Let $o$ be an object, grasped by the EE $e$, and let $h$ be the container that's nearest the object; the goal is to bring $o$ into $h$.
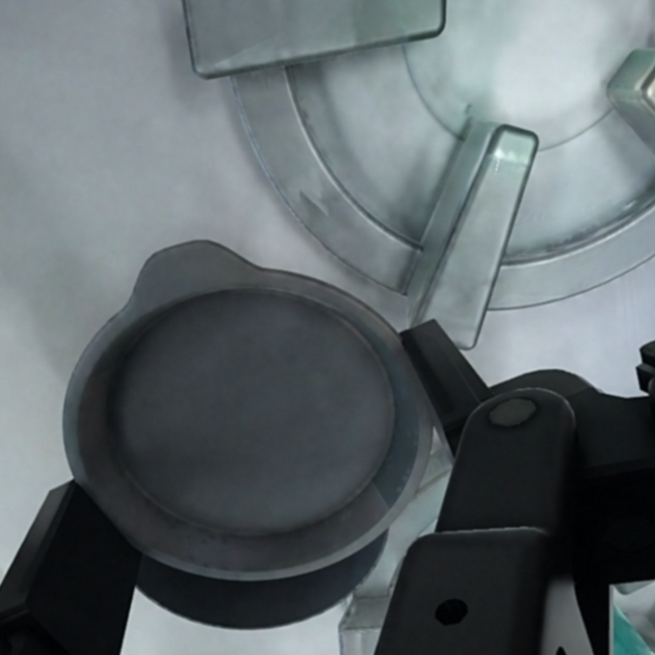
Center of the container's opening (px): (250, 531)
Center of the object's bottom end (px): (253, 424)
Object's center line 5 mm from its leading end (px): (253, 438)
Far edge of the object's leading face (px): (250, 535)
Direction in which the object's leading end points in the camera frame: [-0.08, -0.56, 0.82]
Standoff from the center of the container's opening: 3.1 mm
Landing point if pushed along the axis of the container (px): (253, 416)
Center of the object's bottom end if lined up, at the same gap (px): (250, 541)

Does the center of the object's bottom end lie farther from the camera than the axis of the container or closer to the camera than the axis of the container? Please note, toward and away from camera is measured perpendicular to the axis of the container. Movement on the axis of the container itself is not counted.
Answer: Closer

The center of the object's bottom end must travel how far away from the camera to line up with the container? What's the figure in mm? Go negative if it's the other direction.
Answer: 29.1

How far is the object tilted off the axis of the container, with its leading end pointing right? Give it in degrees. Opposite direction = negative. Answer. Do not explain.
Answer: -1

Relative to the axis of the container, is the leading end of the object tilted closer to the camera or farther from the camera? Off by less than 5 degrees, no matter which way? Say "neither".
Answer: neither

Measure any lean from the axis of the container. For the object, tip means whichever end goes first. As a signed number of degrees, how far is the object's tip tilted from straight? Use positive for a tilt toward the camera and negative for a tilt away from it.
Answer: +2°
